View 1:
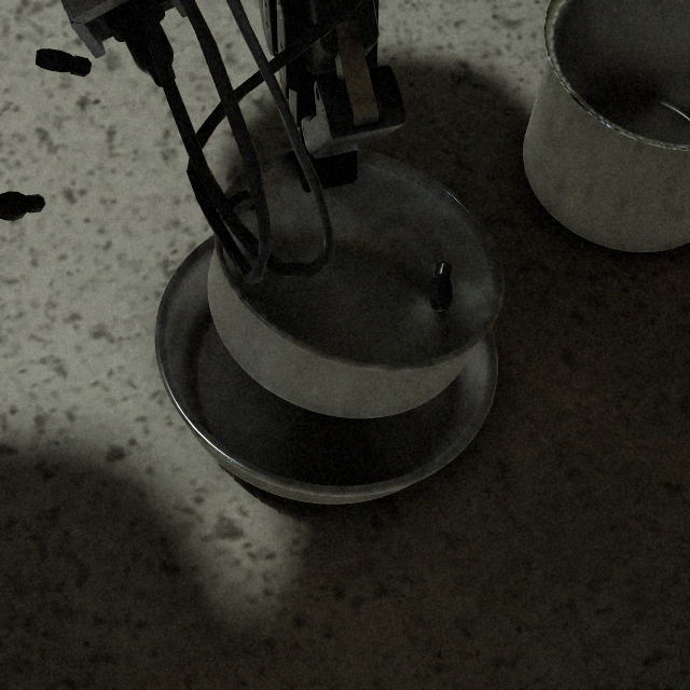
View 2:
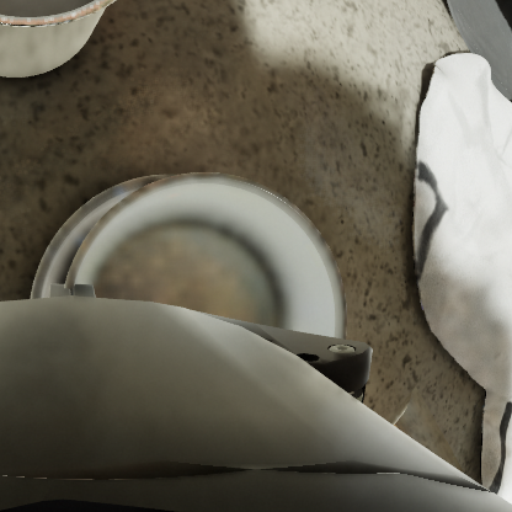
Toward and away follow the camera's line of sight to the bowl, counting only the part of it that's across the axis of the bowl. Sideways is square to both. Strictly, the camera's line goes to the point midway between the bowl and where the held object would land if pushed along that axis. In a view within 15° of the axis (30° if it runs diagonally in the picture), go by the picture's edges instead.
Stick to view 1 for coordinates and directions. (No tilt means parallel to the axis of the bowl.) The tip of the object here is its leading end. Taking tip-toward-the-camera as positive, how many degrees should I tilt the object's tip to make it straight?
-8 degrees
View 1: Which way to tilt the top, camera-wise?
Toward the camera.
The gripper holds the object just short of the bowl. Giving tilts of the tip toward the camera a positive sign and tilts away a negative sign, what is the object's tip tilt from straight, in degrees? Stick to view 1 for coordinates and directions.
+8°
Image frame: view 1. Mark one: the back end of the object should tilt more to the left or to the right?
left
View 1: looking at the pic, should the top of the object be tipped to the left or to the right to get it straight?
left
